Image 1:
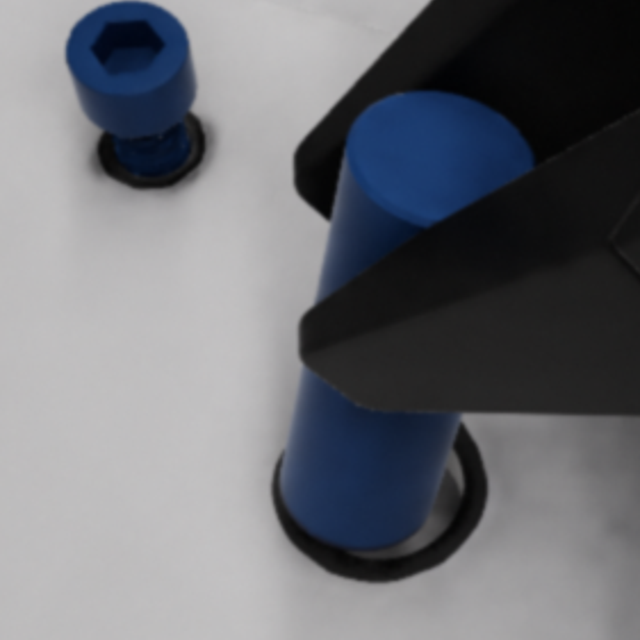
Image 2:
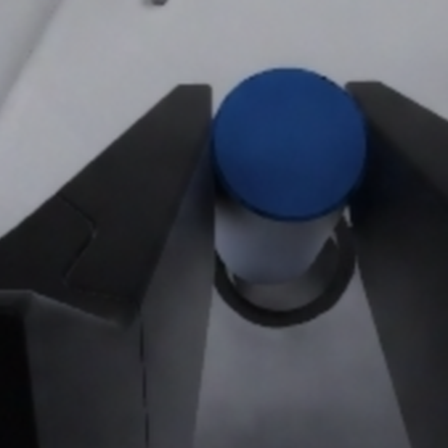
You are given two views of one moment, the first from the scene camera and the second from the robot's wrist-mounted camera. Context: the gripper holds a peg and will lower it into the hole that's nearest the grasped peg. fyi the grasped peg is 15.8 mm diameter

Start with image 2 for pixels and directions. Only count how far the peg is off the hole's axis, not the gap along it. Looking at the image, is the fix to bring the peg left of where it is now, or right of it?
The fix is to bring it right.
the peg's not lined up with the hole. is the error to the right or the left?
to the left
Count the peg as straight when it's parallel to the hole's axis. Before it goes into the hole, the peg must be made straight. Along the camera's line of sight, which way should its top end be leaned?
Away from the camera
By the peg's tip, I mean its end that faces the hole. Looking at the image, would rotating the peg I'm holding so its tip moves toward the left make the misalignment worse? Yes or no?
Yes
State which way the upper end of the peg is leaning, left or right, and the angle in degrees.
Right, 6 degrees
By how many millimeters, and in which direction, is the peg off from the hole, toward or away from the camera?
3 mm away from the camera
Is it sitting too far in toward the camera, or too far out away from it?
Too far out away from it
